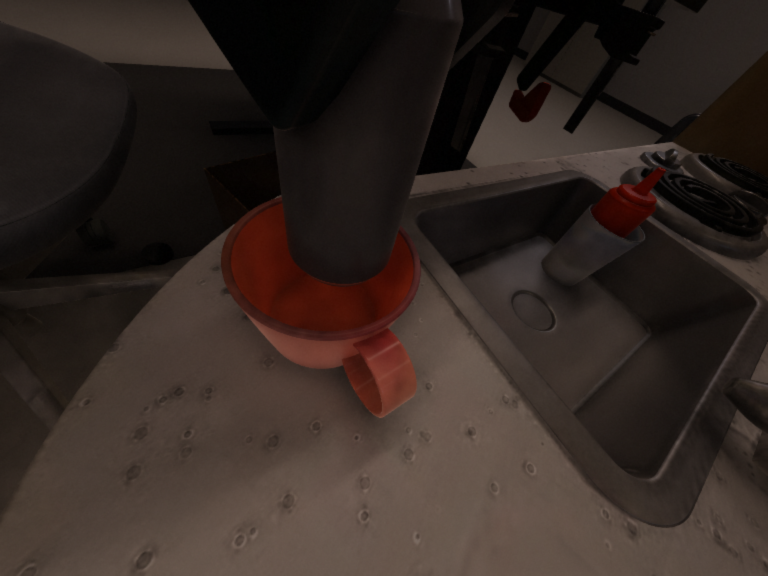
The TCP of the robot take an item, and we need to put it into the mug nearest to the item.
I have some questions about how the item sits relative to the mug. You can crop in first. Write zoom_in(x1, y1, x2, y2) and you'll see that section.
zoom_in(80, 30, 550, 500)
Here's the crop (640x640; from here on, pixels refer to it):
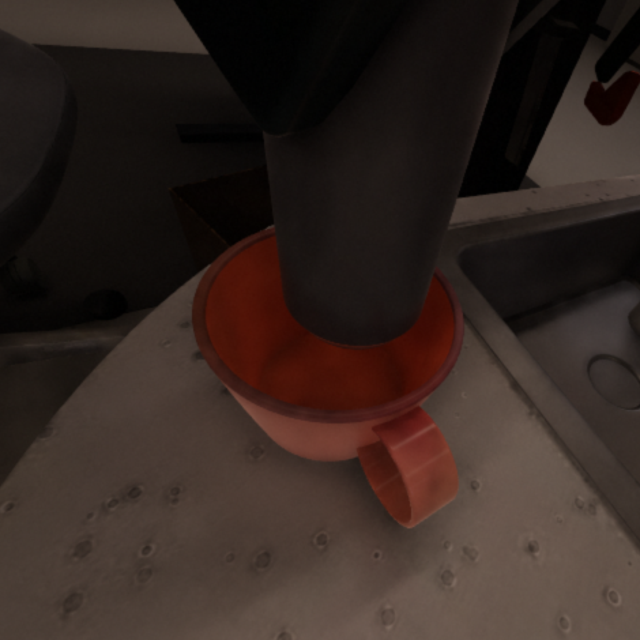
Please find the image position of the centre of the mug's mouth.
(340, 300)
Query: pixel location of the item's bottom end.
(354, 305)
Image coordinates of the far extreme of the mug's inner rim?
(348, 227)
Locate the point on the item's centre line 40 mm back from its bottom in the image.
(376, 83)
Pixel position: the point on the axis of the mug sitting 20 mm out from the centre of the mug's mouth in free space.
(346, 220)
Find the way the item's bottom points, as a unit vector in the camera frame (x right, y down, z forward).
[-0.20, 0.60, 0.77]
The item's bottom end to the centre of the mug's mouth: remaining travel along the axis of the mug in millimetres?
1.4 mm
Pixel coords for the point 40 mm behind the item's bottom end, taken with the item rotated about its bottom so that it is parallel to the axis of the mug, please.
(380, 87)
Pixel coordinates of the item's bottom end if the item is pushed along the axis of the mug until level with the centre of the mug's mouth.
(354, 310)
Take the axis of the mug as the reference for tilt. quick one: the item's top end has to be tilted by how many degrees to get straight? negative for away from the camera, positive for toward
+2°
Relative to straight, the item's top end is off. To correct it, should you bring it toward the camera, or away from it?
toward
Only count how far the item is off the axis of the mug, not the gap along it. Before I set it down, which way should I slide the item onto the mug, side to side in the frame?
Left
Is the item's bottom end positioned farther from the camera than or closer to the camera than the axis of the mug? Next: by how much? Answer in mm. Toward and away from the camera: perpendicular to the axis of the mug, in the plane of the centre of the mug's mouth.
Closer, 2.5 mm
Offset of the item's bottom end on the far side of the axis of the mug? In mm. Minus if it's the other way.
-2.5
